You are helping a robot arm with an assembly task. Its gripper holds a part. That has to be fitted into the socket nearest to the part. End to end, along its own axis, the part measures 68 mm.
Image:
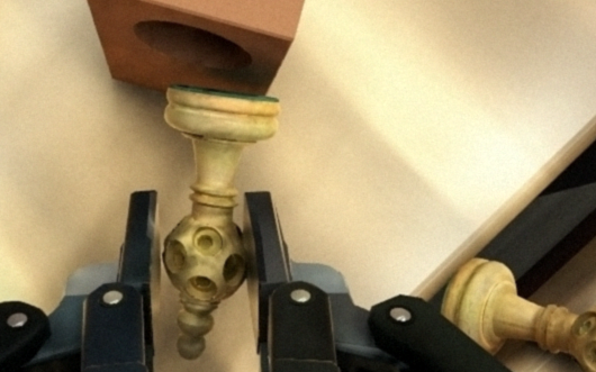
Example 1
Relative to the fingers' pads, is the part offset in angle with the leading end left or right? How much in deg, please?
right, 8°
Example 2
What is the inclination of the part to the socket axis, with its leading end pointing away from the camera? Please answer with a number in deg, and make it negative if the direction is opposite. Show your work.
If it were straight, the part would be seen about 77° from end-on
It's seen about 91° from end-on
Its tail end leans 91 - 77 = 14° away from the camera, so its leading end points towards the camera
=> -14
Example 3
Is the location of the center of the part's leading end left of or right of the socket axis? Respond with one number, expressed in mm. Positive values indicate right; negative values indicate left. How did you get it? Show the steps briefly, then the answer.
Leading end at (224, 90), socket at (191, 46)
Gap along the axis ≈ 5.2 mm
Pushed straight in, it lands at (230, 70)
Its miss has a component of 43.8 px right
Scale that way ≈ 4.21 px/mm
Offset = 43.8 / 4.21 = 10.4 mm
=> 10.4
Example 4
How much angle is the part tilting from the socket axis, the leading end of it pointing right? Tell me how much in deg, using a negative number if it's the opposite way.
-9
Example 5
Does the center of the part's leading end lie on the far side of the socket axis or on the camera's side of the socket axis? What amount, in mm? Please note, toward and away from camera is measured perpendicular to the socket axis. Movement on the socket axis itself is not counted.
far side, 11.8 mm
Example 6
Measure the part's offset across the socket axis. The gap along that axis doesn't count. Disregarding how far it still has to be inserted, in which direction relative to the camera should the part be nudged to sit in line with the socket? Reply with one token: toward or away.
toward
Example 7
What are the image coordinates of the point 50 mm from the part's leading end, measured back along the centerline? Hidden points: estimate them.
(199, 290)
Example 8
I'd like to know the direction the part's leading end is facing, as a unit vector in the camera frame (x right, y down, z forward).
[0.12, -0.99, -0.09]
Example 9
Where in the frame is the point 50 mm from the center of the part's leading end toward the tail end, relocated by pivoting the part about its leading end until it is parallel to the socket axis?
(167, 291)
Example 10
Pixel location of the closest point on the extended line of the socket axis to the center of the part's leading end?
(185, 67)
